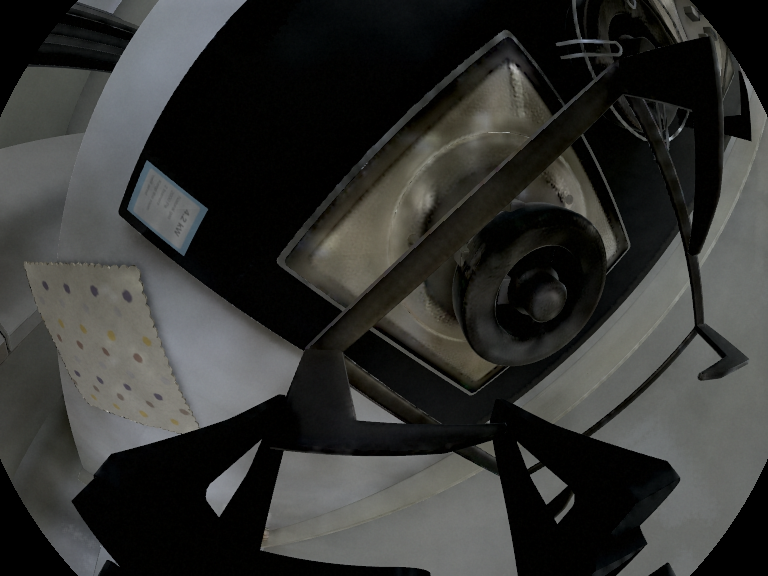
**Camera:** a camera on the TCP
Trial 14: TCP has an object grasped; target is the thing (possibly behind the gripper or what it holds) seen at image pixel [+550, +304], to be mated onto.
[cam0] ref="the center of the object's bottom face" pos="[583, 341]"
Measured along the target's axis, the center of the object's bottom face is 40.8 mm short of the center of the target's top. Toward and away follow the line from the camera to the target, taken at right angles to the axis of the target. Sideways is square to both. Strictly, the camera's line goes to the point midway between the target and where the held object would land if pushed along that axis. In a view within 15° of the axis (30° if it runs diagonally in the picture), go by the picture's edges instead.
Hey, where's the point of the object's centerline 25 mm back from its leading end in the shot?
[606, 367]
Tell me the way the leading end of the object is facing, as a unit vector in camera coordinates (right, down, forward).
[0.01, -0.40, 0.92]
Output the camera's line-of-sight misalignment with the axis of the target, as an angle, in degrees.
49
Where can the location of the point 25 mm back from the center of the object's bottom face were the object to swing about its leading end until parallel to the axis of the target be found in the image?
[608, 369]
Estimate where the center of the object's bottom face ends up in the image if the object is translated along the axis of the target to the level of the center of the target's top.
[548, 305]
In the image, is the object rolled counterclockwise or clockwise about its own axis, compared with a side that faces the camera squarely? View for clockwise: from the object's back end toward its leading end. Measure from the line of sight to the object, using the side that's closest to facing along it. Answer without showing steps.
Clockwise
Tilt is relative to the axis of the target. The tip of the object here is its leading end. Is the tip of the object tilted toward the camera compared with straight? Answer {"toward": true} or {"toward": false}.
{"toward": false}
